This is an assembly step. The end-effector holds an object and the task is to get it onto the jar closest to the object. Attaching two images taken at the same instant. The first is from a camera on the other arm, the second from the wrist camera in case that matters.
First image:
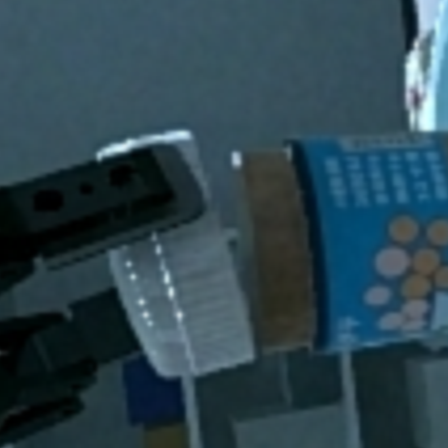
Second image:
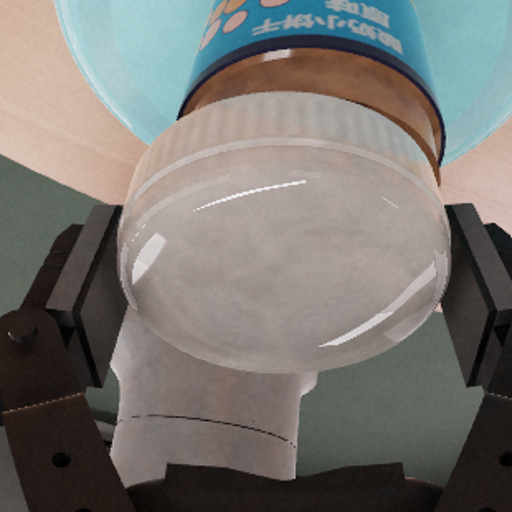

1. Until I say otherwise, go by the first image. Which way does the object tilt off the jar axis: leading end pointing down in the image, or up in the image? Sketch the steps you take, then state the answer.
Leading end at (222, 246)
20 mm back along its center line: (144, 263)
If it were straight, that would be at (142, 254)
The difference has a component of 9.2 px down in the image
At about 3.49 px/mm, that's 9.2 / 3.49 = 2.6 mm
Its rear end leans asin(2.6 / 20) = 7° that way, so its leading end points up in the image
Final answer: up
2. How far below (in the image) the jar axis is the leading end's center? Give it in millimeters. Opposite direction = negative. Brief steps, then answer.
Leading end at (222, 246), jar at (247, 252)
Gap along the axis ≈ 6.5 mm
Pushed straight on, it lands at (247, 243)
Its miss has a component of 9.4 px up in the image
Scale that way ≈ 3.3 px/mm
Offset = 9.4 / 3.3 = 2.8 mm
Final answer: -2.8
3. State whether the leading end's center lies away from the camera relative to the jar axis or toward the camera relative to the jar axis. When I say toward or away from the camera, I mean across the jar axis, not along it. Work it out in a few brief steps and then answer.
The first image: leading end at (222, 246), jar at (247, 252)
The second image: leading end at (283, 216), jar at (308, 194)
Let g be the gap along the axis, d the offset away from the first image's camera, and s the offset downward in the first image
s ≈ -2.8 mm
In the first image it looks 6.1 mm out along the axis: 1.0 g + 0.06 d = 6.1
In the second image it looks -5.3 mm across the axis (right is positive): 0.9 d + 0.43 s = -5.3
Solving: g = 6.4 mm, d = -4.6 mm
Final answer: toward
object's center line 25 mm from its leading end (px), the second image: (284, 304)
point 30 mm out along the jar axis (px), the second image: (303, 305)
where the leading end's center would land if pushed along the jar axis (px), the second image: (285, 195)
